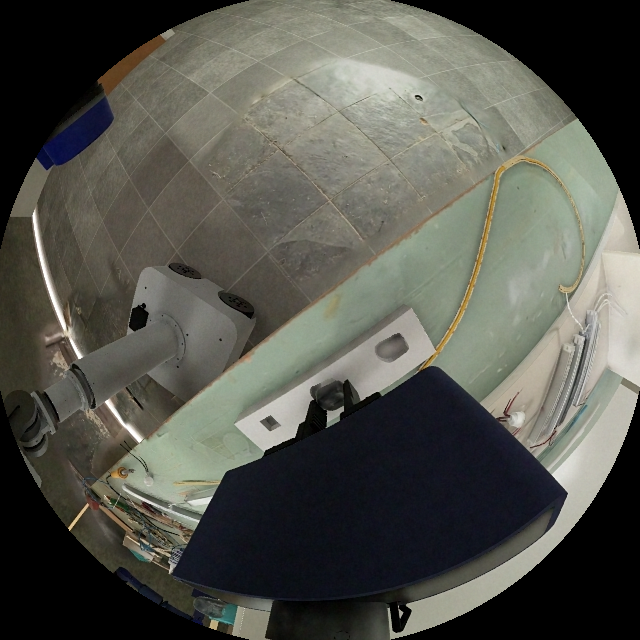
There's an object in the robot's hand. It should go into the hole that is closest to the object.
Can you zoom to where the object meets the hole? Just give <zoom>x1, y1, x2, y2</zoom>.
<zoom>270, 330, 370, 430</zoom>
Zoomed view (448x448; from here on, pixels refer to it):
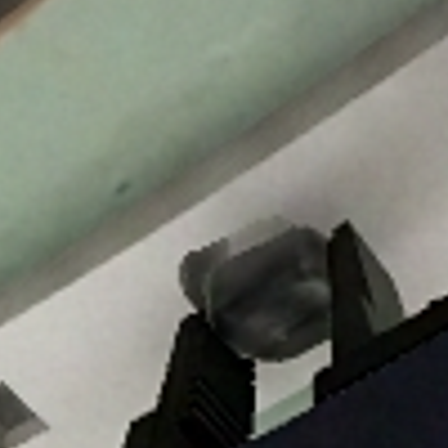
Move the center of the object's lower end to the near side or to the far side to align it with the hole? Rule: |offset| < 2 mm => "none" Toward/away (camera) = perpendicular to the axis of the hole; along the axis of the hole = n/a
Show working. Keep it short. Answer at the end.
Leading end at [275, 275], hole at [251, 276]
Gap along the axis ≈ 4.6 mm
Pushed straight in, it lands at [275, 263]
Its miss has a component of 12.4 px to the near side
Scale that way ≈ 4.19 px/mm
Offset = 12.4 / 4.19 = 3.0 mm
=> far side
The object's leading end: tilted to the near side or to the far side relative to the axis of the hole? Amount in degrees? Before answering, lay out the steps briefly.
If it were straight, the object would be seen about 32° from end-on
It's seen about 39° from end-on
Its tail end leans 39 - 32 = 7° to the far side, so its leading end points to the near side
=> 7 degrees to the near side
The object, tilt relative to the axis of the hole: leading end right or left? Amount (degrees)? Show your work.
Leading end at [275, 275]
10 mm back along its center line: [281, 307]
If it were straight, that would be at [276, 302]
The difference has a component of 4.8 px right
At about 5.35 px/mm, that's 4.8 / 5.35 = 0.9 mm
Its tail end leans asin(0.9 / 10) = 5° that way, so its leading end points left
=> 5 degrees left
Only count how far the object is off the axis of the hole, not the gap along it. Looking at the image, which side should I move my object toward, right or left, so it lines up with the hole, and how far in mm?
Left, 4.8 mm
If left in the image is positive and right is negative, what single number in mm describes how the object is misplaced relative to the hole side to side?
-4.8 mm
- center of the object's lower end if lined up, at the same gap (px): [251, 288]
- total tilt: 8 degrees
